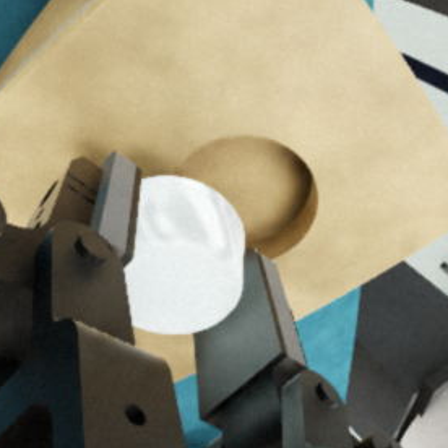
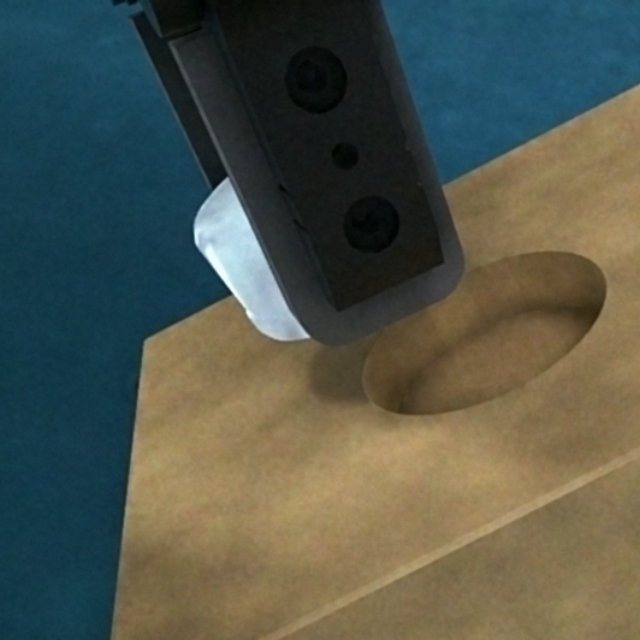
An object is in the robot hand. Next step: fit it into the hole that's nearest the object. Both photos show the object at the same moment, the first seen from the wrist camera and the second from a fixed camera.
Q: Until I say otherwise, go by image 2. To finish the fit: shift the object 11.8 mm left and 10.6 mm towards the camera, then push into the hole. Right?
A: Not yet. That move goes the wrong way. Tilt the object's tail end 5° right, pivoting on its leading end. Move the object 11.8 mm right and 10.6 mm towards the camera. Then push it straight in.
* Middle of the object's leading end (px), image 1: (172, 234)
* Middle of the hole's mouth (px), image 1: (241, 205)
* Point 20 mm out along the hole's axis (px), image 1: (245, 257)
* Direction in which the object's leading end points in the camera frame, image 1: [0.18, -0.57, 0.80]
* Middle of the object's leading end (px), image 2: (353, 266)
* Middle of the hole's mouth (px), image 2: (481, 327)
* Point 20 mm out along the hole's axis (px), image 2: (419, 203)
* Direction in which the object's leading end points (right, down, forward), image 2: [0.46, 0.67, 0.59]
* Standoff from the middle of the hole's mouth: 12.5 mm
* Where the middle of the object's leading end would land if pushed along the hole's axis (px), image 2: (393, 336)
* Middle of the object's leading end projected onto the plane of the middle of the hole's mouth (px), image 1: (175, 203)
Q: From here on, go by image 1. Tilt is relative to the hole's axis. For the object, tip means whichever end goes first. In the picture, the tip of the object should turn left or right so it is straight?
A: left
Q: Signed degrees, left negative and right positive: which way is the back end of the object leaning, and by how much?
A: -4°
